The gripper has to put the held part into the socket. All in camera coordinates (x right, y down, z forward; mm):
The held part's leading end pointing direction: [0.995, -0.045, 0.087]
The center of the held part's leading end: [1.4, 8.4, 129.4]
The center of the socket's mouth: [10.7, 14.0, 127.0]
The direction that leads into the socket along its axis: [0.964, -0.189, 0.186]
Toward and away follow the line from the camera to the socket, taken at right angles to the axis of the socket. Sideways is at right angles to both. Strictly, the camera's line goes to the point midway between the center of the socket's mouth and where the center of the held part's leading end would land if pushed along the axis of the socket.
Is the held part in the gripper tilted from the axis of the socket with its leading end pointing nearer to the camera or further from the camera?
Nearer
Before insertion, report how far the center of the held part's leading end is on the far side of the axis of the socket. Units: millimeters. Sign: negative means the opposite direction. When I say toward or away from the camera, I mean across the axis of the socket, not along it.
3
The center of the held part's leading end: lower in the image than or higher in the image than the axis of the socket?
Higher
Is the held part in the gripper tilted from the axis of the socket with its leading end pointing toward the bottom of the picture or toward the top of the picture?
Down
